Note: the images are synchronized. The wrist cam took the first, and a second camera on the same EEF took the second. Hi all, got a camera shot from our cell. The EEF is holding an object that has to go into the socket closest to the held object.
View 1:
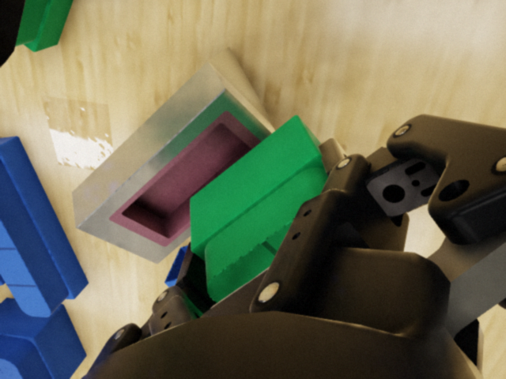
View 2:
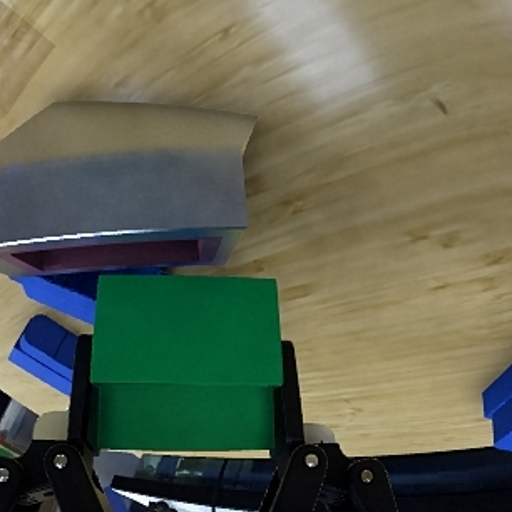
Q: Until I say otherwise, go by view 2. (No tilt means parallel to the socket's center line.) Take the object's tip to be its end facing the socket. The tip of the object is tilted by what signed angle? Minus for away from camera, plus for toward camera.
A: -16°
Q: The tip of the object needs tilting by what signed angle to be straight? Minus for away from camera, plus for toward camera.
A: +16°
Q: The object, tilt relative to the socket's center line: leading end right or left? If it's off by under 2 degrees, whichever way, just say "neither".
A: Right
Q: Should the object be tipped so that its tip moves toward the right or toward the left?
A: Its tip should move toward the left.
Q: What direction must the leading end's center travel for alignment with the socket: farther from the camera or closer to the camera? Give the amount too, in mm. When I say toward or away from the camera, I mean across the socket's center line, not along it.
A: 13 mm closer
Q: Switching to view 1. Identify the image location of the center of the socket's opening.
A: (192, 185)
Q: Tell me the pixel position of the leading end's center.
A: (262, 180)
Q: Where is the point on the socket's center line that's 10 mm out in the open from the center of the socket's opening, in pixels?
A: (198, 199)
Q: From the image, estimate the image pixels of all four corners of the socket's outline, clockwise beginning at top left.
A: (120, 213), (220, 121), (262, 158), (169, 239)
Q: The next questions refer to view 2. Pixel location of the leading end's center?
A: (186, 293)
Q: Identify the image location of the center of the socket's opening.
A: (110, 256)
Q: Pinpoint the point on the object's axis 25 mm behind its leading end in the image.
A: (186, 357)
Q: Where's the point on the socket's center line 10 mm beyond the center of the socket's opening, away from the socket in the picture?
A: (110, 284)
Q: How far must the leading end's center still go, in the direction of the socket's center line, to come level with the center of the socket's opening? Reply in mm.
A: 13 mm
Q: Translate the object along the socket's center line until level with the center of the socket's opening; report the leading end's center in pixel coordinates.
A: (185, 261)
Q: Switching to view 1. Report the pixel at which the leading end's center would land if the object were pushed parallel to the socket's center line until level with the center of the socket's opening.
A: (252, 163)
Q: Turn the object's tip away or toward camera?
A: toward
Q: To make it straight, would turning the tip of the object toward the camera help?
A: Yes
